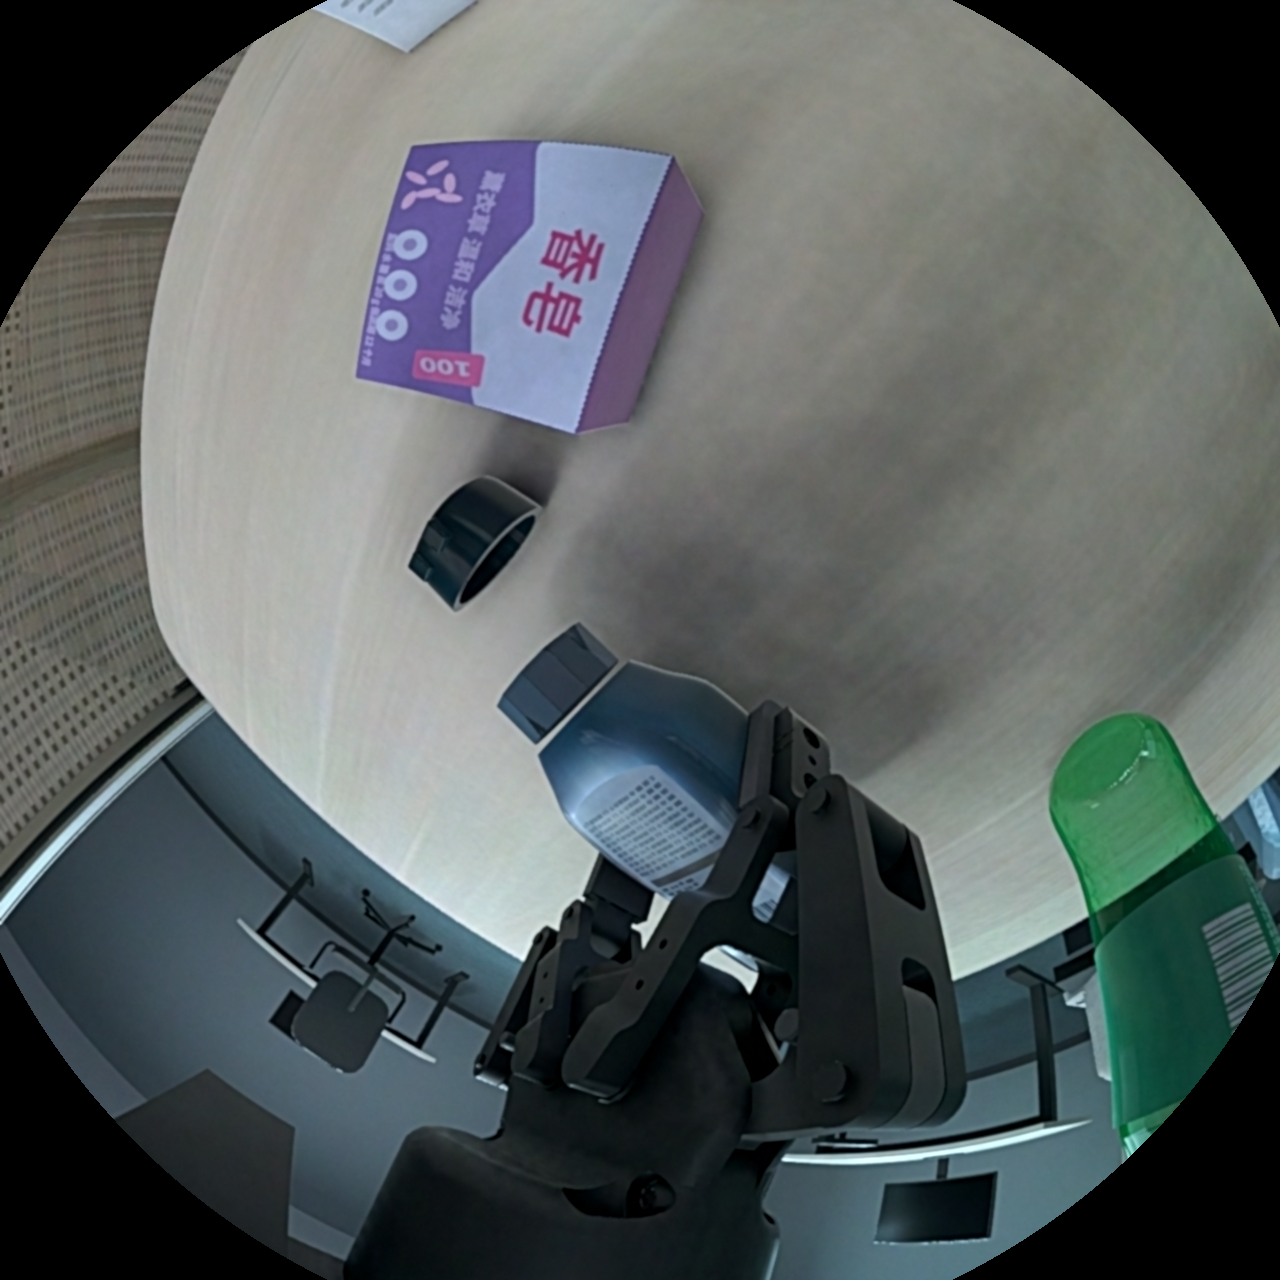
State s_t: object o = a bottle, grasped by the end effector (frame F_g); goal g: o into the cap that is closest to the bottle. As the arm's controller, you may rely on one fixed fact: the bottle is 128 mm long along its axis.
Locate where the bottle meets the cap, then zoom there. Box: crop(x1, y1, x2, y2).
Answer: crop(200, 230, 890, 920)
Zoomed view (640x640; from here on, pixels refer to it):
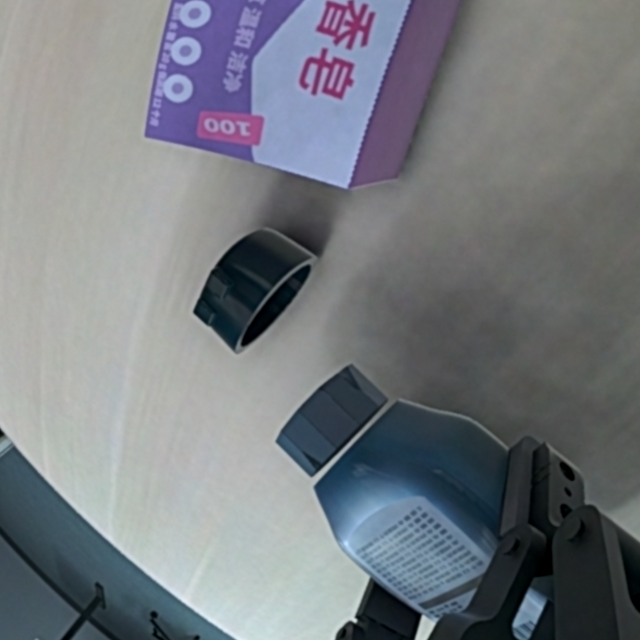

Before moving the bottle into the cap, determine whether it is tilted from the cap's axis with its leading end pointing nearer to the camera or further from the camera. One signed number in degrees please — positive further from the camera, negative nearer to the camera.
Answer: 10

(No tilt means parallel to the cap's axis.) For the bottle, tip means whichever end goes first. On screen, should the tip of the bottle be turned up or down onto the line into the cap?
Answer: down

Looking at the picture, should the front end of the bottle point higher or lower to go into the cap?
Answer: lower

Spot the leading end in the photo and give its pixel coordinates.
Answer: [314, 403]

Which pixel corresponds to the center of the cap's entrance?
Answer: [276, 305]

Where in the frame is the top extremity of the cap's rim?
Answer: [311, 266]

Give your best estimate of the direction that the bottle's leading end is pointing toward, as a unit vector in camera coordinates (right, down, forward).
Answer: [-0.72, -0.70, 0.04]

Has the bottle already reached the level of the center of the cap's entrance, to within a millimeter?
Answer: no

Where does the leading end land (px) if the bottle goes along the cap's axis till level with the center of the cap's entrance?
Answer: [243, 343]
